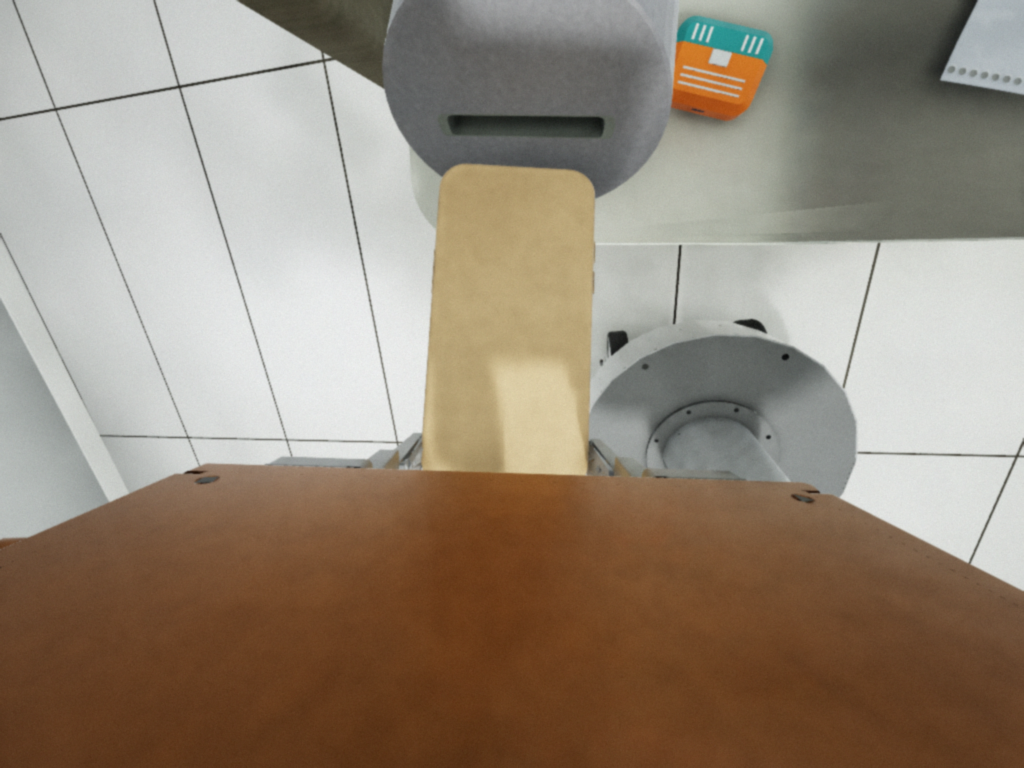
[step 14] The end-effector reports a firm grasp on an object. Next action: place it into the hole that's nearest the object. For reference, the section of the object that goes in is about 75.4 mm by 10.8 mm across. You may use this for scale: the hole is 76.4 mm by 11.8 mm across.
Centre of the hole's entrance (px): (524, 126)
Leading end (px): (518, 171)
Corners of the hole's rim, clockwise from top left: (445, 115), (605, 117), (602, 137), (452, 134)
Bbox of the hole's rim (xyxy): [445, 115, 605, 137]
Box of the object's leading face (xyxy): [455, 160, 580, 180]
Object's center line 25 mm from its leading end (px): (516, 219)
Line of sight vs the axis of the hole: 47 degrees
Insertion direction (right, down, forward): [0.12, -0.98, 0.14]
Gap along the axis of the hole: 20.7 mm
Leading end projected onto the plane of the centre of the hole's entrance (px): (523, 133)

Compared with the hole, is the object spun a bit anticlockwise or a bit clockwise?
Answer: clockwise

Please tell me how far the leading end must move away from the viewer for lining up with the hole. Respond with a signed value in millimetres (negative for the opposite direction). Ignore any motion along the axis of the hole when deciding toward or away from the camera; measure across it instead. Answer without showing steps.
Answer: -4.3

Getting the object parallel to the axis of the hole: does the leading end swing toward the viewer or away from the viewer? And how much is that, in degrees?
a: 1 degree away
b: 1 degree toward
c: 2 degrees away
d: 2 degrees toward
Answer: c

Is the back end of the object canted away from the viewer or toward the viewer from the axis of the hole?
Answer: Away

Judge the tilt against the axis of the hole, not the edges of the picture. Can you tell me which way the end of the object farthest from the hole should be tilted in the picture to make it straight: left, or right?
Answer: Left

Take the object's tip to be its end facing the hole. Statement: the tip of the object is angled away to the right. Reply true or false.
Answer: false
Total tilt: 5 degrees
